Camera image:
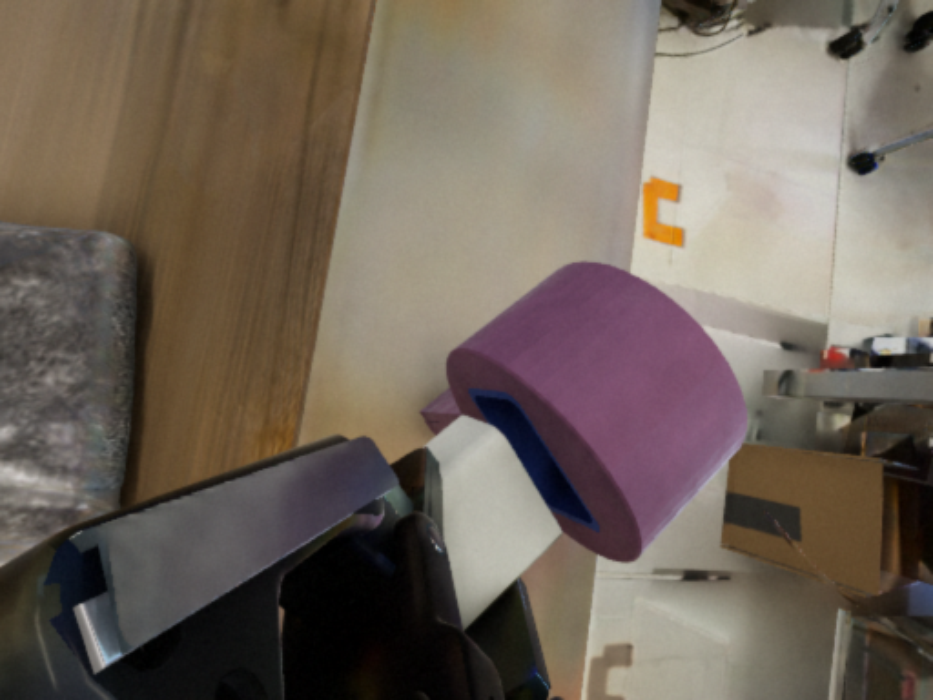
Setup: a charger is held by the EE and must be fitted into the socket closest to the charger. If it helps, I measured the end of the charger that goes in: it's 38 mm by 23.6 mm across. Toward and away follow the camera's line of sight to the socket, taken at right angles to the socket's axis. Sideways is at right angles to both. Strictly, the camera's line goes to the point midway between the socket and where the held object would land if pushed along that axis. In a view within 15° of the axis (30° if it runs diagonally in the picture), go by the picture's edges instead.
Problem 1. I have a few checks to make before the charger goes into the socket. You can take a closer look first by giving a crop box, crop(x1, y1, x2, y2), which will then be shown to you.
crop(420, 340, 660, 580)
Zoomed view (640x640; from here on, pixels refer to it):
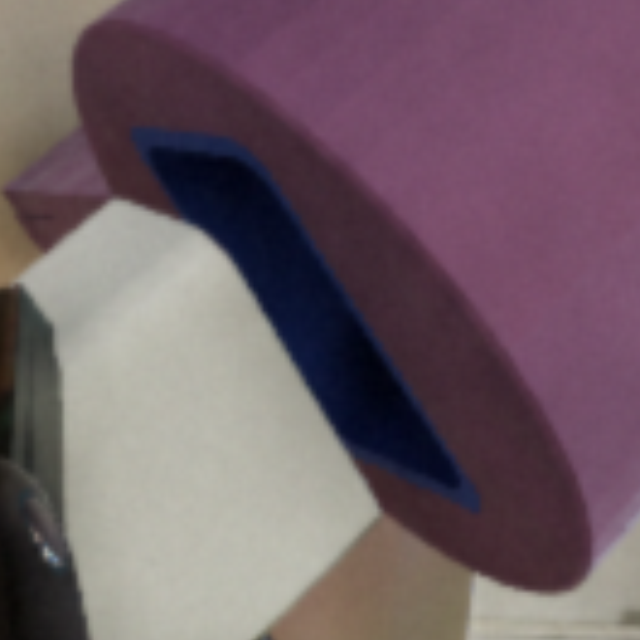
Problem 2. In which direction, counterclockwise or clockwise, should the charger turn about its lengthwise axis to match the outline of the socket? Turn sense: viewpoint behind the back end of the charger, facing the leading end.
Counterclockwise
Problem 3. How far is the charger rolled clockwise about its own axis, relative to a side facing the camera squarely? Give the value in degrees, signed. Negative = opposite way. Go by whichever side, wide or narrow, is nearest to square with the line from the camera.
+31
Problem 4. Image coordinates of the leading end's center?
(250, 352)
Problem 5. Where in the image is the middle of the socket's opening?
(297, 312)
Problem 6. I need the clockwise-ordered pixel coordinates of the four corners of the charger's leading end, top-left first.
(108, 188), (215, 230), (401, 528), (278, 451)
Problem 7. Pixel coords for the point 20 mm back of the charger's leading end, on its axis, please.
(101, 486)
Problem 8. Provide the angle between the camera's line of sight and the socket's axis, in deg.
73 deg
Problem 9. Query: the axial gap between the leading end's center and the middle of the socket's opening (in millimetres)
6.7 mm
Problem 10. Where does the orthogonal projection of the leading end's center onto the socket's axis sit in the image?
(251, 354)
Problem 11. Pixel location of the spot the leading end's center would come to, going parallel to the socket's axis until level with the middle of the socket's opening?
(296, 310)
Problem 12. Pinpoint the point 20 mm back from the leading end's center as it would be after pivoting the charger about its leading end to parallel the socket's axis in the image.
(102, 487)
